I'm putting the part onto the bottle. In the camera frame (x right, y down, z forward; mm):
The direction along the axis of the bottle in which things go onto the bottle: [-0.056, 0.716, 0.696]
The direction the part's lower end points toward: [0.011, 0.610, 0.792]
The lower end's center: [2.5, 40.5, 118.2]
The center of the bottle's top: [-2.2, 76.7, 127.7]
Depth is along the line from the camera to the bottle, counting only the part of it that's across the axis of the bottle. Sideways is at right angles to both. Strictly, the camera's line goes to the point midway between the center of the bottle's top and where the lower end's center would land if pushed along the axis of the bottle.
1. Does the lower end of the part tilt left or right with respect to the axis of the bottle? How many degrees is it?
right, 3 deg

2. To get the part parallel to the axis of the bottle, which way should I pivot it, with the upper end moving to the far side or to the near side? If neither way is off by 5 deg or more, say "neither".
far side

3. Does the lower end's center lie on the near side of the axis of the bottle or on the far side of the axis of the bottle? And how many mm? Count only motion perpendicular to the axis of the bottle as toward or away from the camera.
far side, 19 mm
